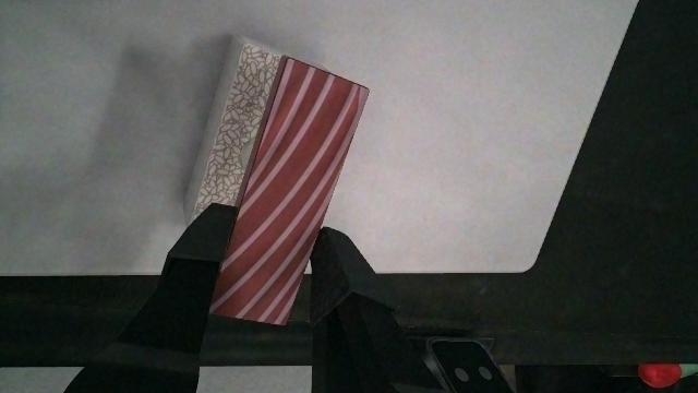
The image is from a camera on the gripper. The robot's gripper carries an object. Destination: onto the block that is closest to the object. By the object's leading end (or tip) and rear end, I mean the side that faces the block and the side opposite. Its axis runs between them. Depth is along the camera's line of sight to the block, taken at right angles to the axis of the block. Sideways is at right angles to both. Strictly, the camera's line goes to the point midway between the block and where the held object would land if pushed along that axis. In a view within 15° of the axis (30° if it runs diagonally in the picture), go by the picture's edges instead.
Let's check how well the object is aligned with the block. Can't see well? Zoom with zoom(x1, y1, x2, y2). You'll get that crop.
zoom(150, 0, 510, 360)
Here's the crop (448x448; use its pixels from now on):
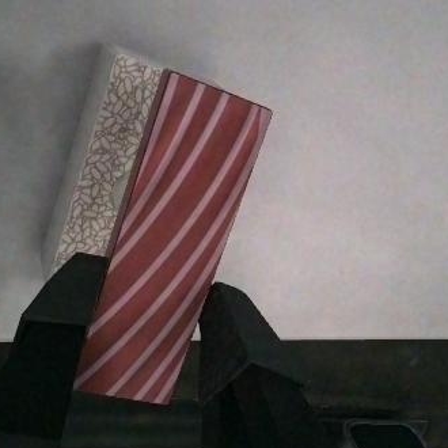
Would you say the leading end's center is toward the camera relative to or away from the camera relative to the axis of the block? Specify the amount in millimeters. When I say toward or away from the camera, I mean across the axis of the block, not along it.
toward, 2 mm
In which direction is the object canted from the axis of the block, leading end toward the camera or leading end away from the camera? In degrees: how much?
away, 9 degrees
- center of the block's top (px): (139, 197)
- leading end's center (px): (163, 239)
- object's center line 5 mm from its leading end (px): (166, 245)
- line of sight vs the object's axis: 20 degrees
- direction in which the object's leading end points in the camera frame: [-0.27, -0.31, 0.91]
